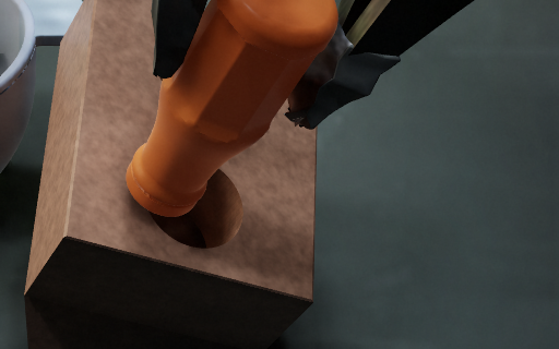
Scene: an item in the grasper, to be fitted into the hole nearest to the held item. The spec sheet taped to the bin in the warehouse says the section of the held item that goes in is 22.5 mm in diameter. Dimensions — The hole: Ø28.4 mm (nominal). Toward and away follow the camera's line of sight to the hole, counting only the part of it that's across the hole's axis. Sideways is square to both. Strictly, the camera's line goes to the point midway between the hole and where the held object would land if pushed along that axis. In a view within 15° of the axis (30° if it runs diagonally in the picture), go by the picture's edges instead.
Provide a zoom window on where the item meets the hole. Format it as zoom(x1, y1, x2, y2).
zoom(0, 0, 320, 320)
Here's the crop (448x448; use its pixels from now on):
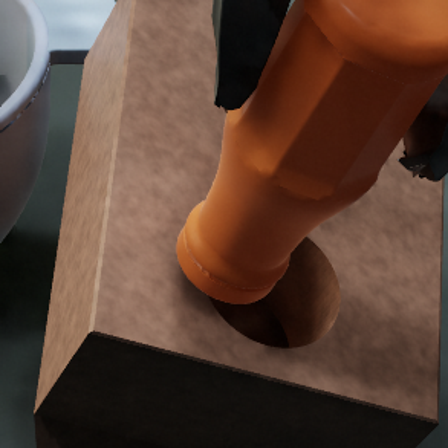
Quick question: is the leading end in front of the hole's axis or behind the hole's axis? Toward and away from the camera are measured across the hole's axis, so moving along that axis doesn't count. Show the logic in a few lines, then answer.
Leading end at (224, 262), hole at (272, 282)
Gap along the axis ≈ 3.4 mm
Pushed straight in, it lands at (218, 271)
Its miss has a component of 24.0 px toward the viewer
Scale that way ≈ 4.18 px/mm
Offset = 24.0 / 4.18 = 5.7 mm
Final answer: In front
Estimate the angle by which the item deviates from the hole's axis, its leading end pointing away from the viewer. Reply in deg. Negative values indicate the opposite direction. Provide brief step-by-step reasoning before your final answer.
If it were straight, the item would be seen about 38° from end-on
It's seen about 45° from end-on
Its tail end leans 45 - 38 = 7° away from the viewer, so its leading end points toward the viewer
Final answer: -7
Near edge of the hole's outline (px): (236, 330)
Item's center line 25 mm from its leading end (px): (278, 180)
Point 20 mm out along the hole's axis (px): (313, 229)
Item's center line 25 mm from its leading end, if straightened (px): (275, 193)
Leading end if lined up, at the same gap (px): (279, 273)
